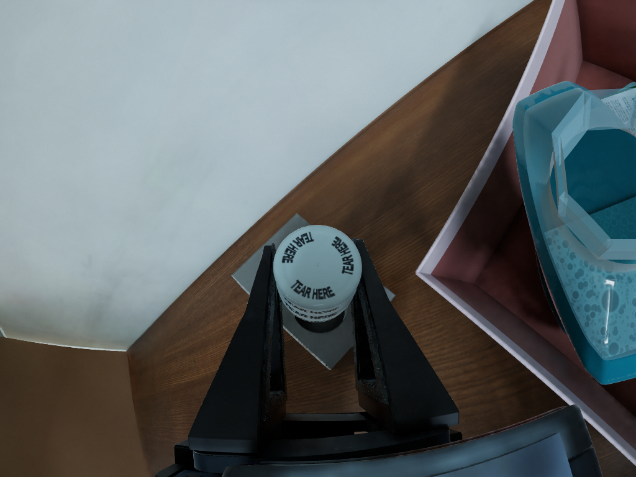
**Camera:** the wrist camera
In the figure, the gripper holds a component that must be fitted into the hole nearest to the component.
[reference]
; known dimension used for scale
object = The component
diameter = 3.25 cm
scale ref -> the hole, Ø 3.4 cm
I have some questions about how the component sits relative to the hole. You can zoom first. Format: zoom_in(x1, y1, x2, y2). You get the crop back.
zoom_in(270, 230, 400, 360)
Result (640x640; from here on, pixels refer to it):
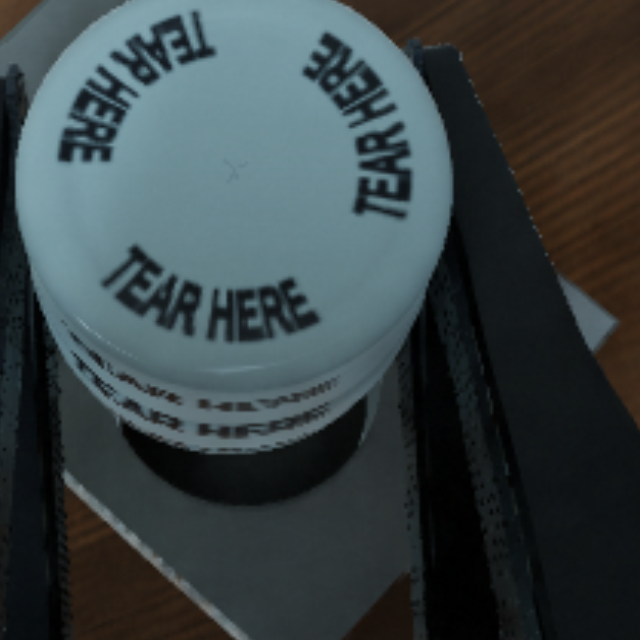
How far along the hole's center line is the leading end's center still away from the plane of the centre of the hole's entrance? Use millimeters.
Can't tell exactly from nearly end-on: about 49 to 69 mm. A side view would settle it.
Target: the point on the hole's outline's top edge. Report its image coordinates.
(244, 241)
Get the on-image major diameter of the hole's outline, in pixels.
274 px
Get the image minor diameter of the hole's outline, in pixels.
263 px
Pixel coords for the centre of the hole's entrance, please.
(244, 371)
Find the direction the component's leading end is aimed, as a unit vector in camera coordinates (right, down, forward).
[-0.02, 0.39, 0.92]
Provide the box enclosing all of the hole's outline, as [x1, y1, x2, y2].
[107, 241, 381, 506]
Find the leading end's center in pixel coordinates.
(228, 281)
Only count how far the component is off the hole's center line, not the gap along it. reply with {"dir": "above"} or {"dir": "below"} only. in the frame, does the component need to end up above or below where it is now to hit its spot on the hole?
{"dir": "above"}
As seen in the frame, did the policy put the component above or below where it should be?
Below
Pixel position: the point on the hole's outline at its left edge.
(107, 370)
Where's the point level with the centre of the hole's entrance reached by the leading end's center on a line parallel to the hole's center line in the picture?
(226, 392)
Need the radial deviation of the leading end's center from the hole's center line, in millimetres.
3.5 mm
